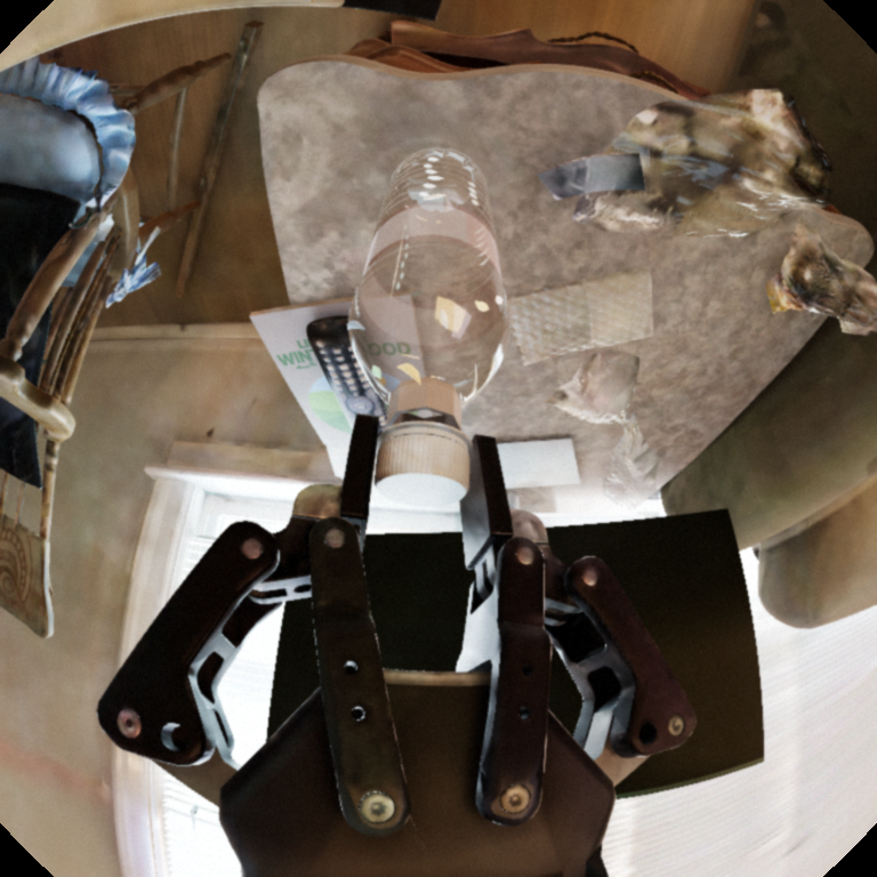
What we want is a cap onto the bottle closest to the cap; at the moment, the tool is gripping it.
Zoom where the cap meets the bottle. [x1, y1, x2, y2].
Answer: [350, 380, 500, 530]
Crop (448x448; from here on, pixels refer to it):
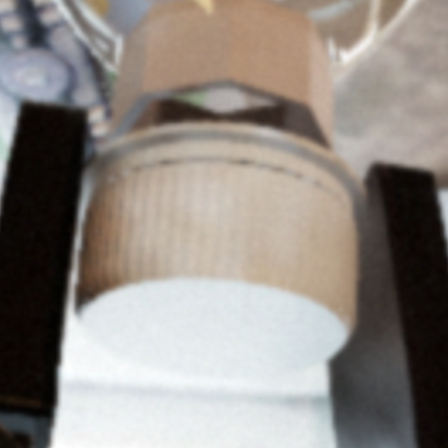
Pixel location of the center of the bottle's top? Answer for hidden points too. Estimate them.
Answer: [221, 145]
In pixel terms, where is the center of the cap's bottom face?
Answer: [221, 195]
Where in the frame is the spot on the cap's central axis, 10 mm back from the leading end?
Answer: [216, 282]
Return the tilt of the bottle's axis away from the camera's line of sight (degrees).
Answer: 57°
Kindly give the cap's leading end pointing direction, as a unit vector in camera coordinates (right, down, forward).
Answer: [0.04, -0.87, 0.49]
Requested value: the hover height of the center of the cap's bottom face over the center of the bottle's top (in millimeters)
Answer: 6.3 mm
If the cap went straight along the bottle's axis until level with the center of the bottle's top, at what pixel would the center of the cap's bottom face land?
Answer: [224, 145]
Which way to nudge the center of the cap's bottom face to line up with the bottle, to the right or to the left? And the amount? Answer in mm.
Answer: left, 0.3 mm
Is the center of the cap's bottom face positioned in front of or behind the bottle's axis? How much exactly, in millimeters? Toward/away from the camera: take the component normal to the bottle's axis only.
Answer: in front, 0.1 mm
